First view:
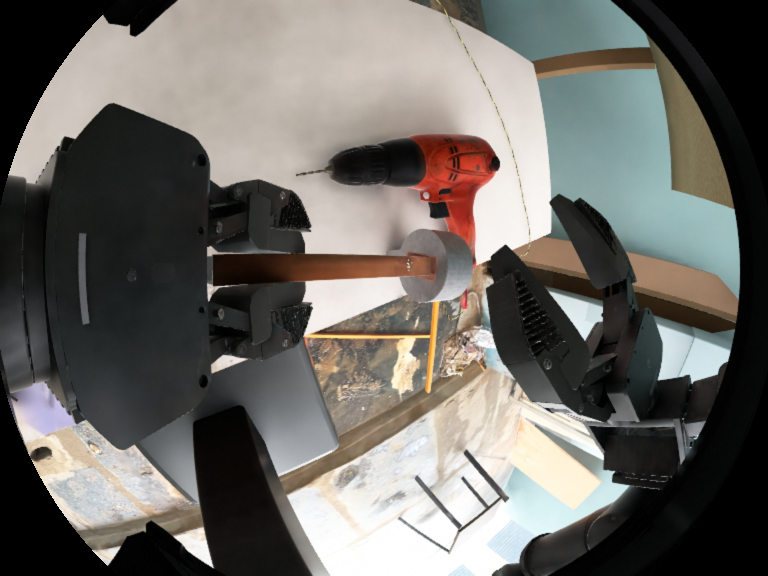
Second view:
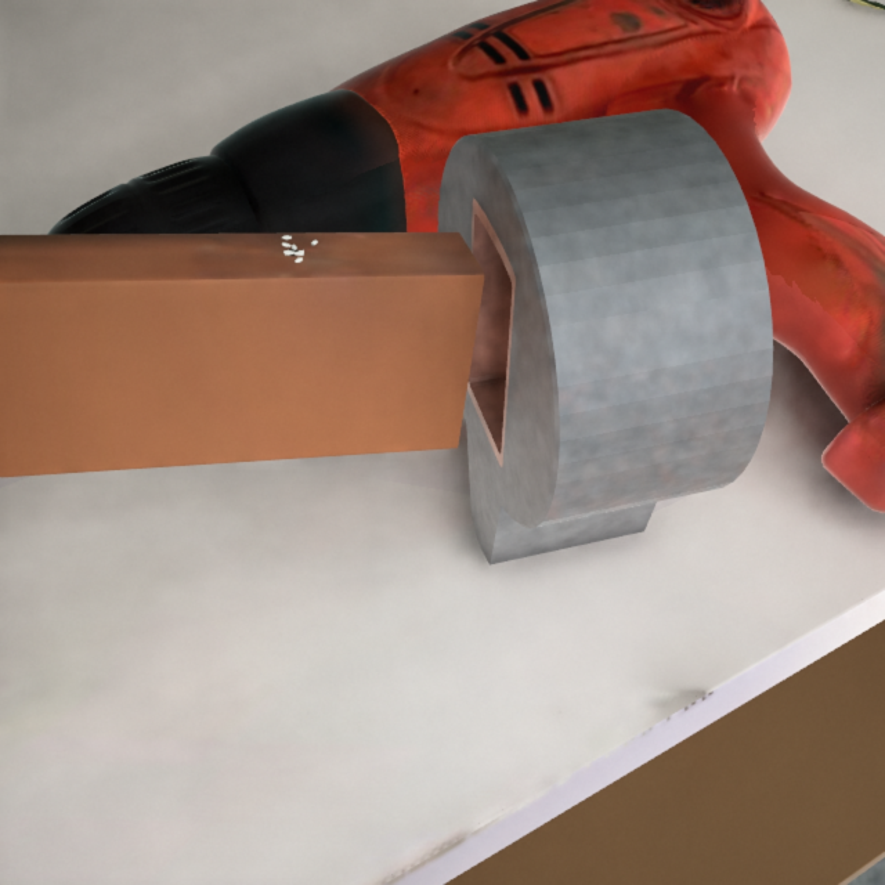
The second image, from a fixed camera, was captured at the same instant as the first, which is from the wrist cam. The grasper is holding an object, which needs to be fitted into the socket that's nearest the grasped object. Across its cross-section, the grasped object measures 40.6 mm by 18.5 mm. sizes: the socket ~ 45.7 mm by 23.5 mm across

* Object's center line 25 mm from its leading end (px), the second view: [333, 346]
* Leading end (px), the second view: [457, 342]
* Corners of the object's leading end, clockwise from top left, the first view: [401, 256], [431, 257], [430, 275], [401, 273]
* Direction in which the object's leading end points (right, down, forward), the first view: [0.73, -0.06, 0.68]

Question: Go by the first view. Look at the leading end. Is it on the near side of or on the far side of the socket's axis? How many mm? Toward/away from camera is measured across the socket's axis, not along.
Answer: 0.0 mm

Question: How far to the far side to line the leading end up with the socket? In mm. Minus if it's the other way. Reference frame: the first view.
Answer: 0.0
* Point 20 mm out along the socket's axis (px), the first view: [405, 265]
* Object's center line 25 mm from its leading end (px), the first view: [398, 265]
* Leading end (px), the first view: [415, 265]
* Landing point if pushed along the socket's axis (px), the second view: [488, 337]

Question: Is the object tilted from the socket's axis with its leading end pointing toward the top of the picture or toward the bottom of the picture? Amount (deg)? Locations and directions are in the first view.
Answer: 0 degrees

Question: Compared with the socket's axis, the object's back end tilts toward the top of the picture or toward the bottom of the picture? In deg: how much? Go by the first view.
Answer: 0 degrees
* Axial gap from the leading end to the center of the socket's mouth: 6.4 mm
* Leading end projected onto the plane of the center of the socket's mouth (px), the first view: [420, 265]
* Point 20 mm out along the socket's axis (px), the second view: [391, 353]
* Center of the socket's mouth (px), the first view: [420, 265]

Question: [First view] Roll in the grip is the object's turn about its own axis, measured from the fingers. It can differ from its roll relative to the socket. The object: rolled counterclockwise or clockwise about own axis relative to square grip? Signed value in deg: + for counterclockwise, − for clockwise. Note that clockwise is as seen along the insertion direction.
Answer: -2
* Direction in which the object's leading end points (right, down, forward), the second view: [0.96, -0.06, 0.28]
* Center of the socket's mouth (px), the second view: [488, 337]

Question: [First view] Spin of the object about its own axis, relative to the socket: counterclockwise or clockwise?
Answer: Counterclockwise

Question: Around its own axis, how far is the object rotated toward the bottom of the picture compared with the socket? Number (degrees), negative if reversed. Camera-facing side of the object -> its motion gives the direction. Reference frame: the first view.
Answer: -8
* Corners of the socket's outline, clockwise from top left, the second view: [474, 207], [512, 279], [500, 456], [468, 383]

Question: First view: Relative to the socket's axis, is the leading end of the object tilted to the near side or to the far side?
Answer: Far side

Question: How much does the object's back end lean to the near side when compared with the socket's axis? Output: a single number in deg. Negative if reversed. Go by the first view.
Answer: 9
